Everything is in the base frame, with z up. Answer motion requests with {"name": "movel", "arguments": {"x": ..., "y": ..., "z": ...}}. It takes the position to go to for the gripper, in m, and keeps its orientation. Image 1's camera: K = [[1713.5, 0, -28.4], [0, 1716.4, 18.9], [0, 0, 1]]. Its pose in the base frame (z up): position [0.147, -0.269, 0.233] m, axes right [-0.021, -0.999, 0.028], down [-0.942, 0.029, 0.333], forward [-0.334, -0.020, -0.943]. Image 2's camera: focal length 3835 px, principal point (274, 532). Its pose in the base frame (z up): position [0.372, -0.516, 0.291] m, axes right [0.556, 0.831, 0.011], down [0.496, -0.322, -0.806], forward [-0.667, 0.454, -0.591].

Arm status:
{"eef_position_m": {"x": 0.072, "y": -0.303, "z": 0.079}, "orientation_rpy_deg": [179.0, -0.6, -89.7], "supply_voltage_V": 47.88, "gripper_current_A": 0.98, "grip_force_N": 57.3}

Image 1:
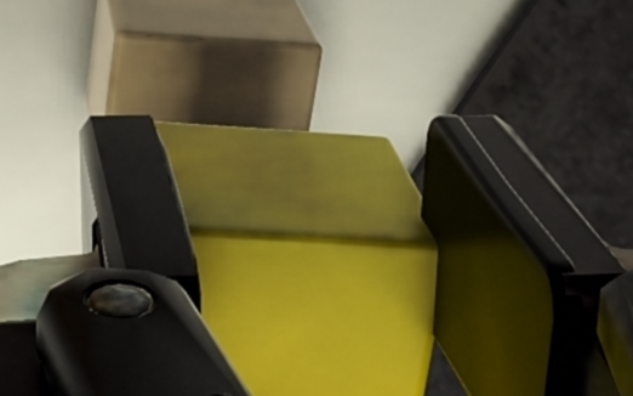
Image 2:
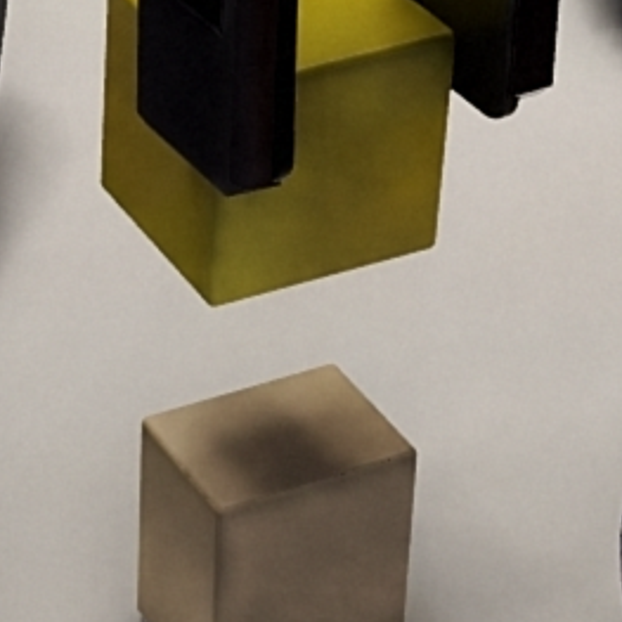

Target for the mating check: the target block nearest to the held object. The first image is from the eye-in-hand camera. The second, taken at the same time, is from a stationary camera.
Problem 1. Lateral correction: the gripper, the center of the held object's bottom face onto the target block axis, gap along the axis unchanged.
{"name": "movel", "arguments": {"x": 0.076, "y": -0.304, "z": 0.079}}
